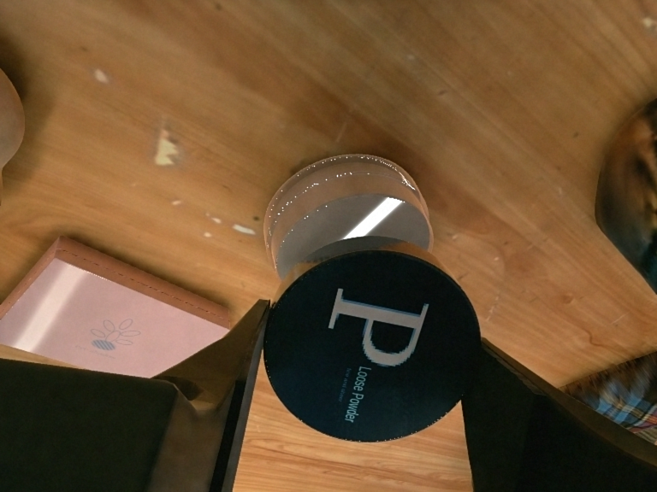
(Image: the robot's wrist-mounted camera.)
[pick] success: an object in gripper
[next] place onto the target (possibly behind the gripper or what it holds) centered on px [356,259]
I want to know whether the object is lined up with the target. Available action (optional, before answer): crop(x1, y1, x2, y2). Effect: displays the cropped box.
crop(120, 122, 490, 492)
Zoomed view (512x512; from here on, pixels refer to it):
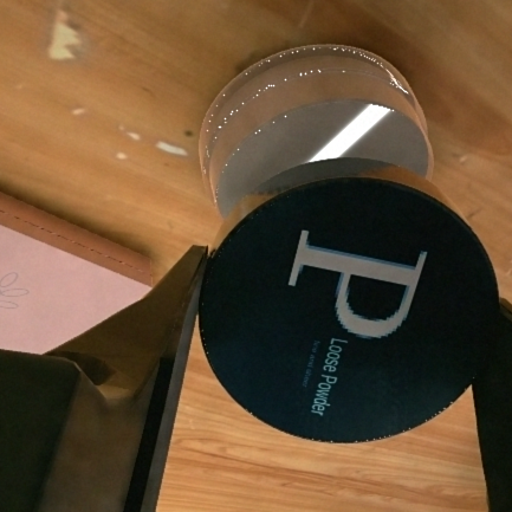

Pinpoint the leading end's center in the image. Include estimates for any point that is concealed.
[343, 289]

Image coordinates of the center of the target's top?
[326, 190]

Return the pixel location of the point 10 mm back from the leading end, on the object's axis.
[347, 311]

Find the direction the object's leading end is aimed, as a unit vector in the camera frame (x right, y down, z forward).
[-0.01, -0.32, 0.95]

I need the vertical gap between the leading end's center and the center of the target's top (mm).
27.9

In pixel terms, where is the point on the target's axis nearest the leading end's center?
[355, 276]

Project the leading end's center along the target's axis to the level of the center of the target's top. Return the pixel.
[316, 202]

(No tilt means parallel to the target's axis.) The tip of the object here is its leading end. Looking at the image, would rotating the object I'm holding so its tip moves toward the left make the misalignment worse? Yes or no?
No

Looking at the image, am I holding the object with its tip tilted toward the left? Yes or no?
No

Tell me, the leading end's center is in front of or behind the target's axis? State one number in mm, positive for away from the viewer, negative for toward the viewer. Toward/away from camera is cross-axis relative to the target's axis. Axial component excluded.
3.3

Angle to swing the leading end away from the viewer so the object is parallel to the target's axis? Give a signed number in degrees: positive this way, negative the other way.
-27.3

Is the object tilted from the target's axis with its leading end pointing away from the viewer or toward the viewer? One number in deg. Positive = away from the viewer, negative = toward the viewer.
27.3
